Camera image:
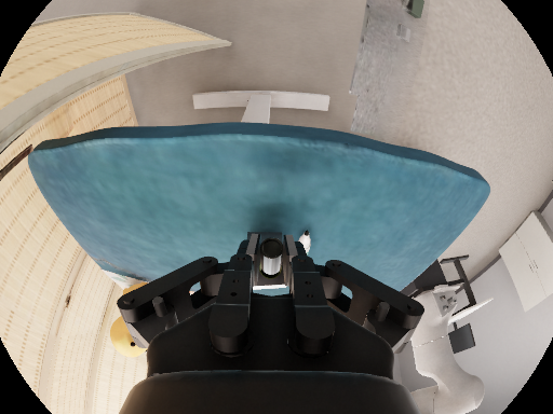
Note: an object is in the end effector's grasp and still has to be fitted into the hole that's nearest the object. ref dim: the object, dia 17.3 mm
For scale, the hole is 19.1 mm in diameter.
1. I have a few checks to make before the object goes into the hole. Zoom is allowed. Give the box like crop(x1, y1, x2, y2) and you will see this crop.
crop(210, 190, 320, 300)
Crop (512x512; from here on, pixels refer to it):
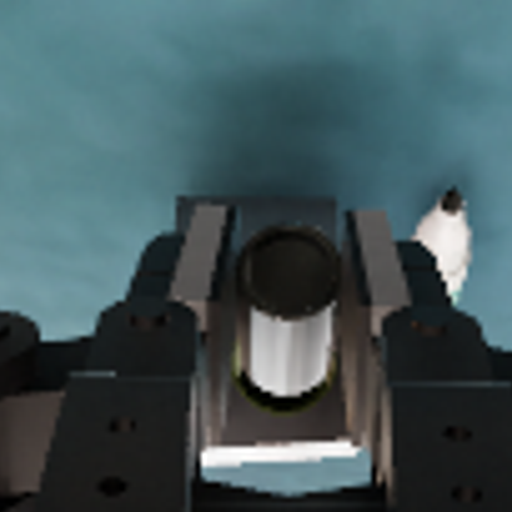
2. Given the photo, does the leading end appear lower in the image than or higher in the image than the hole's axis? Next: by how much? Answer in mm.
0.9 mm higher
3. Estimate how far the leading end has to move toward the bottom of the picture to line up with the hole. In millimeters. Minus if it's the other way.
0.9
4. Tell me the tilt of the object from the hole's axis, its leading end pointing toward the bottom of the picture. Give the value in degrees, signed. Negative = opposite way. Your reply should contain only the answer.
7
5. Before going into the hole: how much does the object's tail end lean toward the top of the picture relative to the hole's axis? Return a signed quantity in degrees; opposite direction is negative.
7
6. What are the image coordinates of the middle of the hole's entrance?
[284, 362]
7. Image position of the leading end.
[285, 350]
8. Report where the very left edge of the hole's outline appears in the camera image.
[234, 361]
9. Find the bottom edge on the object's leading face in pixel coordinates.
[285, 395]
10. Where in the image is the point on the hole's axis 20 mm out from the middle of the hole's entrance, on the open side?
[285, 342]
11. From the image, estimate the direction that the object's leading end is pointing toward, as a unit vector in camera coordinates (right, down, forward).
[-0.04, 0.55, 0.83]
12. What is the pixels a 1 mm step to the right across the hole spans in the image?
5.2
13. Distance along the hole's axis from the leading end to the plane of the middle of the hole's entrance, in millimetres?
Hard to tell from nearly end-on: probably 2 to 22 mm. A look from the side would settle it.
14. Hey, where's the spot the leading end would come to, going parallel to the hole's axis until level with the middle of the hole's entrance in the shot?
[285, 358]
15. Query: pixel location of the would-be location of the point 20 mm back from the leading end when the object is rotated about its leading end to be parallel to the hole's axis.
[287, 328]
